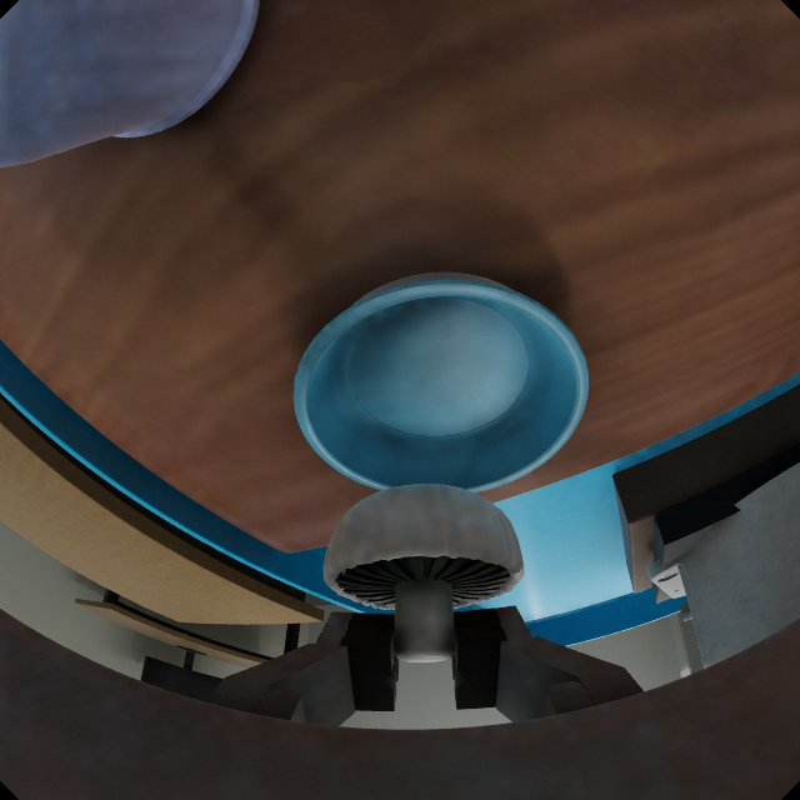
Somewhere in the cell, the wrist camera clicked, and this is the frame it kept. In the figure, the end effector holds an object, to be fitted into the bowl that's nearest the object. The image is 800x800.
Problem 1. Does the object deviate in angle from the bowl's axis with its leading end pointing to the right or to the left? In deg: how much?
0°
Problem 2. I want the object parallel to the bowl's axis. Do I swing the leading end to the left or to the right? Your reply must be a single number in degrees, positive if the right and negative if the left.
0
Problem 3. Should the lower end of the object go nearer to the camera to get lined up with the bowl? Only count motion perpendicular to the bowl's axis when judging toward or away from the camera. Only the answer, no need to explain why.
Yes
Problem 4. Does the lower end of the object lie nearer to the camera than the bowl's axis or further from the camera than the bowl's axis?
Further
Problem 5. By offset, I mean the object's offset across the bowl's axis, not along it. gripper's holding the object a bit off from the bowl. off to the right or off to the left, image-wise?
to the left
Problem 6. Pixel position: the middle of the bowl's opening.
(443, 420)
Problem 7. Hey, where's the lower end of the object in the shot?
(422, 517)
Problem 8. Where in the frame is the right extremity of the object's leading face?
(493, 513)
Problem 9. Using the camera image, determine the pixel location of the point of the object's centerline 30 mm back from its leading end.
(424, 635)
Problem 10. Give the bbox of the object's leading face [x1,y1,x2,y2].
[351, 478, 493, 545]
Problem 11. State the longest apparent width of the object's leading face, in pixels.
142 px
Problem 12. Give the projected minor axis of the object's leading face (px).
66 px
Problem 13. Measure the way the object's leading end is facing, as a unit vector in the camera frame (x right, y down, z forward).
[0.01, -0.70, 0.71]
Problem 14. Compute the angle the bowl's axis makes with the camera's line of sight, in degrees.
48°
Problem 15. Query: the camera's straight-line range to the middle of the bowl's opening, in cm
9.2 cm
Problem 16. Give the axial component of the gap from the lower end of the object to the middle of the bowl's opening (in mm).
16.6 mm
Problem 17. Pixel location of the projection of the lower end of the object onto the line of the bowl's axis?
(448, 477)
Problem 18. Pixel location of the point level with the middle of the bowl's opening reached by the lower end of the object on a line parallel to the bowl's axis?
(421, 464)
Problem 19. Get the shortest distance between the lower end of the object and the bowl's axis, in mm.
18.8 mm
